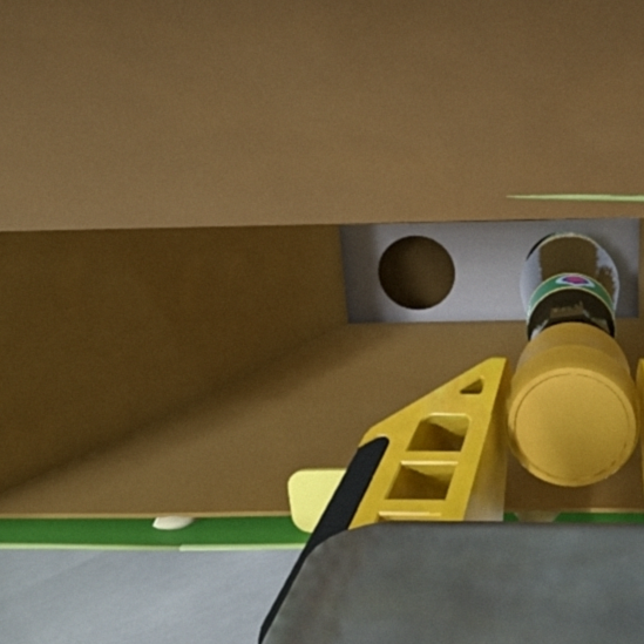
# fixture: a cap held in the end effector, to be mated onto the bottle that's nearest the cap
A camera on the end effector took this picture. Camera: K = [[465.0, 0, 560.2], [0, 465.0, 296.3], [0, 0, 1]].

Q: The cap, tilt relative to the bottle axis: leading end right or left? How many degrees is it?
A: 1° right
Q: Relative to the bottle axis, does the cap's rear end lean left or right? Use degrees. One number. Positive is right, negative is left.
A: -1
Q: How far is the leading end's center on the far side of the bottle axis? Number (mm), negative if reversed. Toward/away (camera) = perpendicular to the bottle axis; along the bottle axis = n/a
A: 3
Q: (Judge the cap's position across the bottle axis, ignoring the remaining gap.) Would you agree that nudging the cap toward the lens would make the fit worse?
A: No
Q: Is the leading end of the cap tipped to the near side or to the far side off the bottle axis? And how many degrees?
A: 1° to the near side
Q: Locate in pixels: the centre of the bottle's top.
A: (572, 355)
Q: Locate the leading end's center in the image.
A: (572, 376)
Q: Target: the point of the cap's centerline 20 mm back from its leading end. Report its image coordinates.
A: (572, 403)
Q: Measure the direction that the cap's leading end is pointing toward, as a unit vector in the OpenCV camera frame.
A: [0.03, -0.19, 0.98]
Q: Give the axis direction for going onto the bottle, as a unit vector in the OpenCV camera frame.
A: [0.01, -0.18, 0.98]
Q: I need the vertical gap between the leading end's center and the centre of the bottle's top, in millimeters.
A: 11
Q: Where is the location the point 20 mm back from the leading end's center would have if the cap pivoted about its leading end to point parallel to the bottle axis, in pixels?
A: (573, 402)
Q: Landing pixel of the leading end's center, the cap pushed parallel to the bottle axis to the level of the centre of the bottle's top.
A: (572, 364)
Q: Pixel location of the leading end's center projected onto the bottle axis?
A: (572, 366)
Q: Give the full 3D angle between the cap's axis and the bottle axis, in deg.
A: 1
